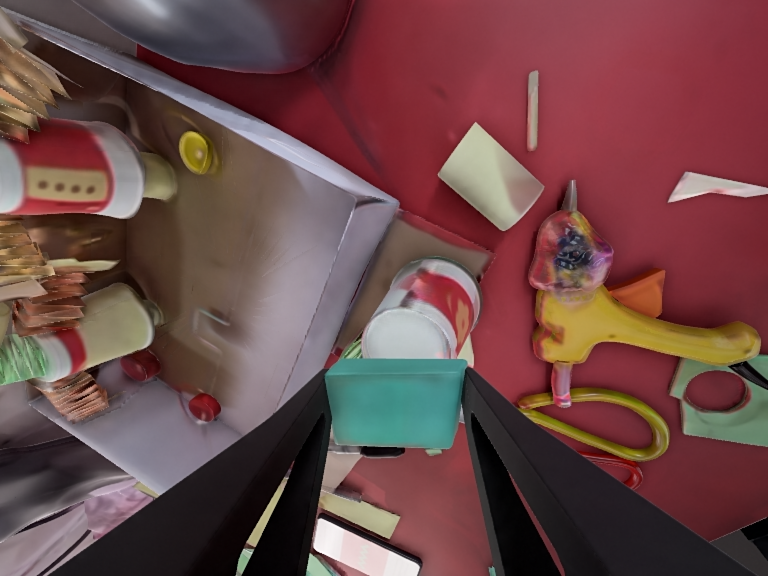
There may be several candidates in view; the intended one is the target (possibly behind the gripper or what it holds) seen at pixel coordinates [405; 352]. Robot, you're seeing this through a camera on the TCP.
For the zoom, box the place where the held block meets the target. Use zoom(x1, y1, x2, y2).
zoom(250, 230, 580, 560)
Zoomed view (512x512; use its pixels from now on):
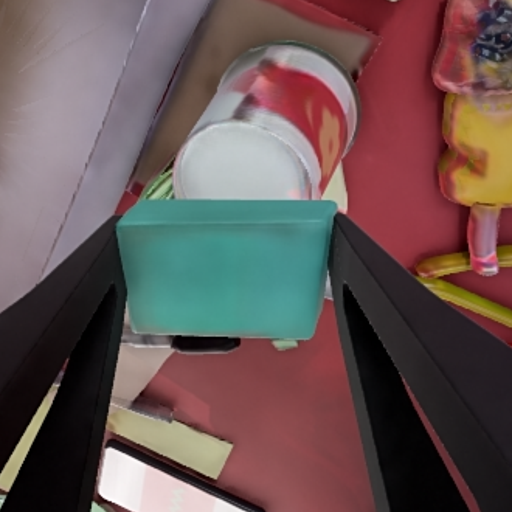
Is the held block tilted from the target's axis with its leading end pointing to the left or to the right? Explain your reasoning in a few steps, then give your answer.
Leading end at (234,258)
10 mm back along its center line: (235,294)
If it were straight, that would be at (224,288)
The difference has a component of 12.2 px to the right
At about 4.47 px/mm, that's 12.2 / 4.47 = 2.7 mm
Its rear end leans asin(2.7 / 10) = 16° that way, so its leading end points to the left
=> left
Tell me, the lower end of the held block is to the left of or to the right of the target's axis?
right
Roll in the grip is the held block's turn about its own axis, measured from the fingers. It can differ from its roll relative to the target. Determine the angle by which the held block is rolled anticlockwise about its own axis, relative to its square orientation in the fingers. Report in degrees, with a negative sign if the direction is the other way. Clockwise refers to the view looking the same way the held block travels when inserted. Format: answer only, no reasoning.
-1
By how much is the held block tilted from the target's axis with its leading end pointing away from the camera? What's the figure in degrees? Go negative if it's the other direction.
-5
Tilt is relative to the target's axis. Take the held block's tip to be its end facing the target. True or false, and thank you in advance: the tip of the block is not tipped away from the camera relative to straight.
True
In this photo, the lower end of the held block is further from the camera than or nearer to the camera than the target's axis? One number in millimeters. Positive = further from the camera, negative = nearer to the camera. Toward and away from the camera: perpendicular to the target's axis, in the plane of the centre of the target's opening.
-13.4
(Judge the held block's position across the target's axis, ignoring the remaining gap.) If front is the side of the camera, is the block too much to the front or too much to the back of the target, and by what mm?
Too much to the front, 13.4 mm.
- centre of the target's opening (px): (241,190)
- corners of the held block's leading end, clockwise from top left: (132,196), (338,197), (321,311), (149,308)
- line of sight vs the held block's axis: 50°
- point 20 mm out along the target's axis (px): (227,224)
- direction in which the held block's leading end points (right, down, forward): [0.04, -0.49, 0.87]
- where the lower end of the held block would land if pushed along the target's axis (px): (266,165)
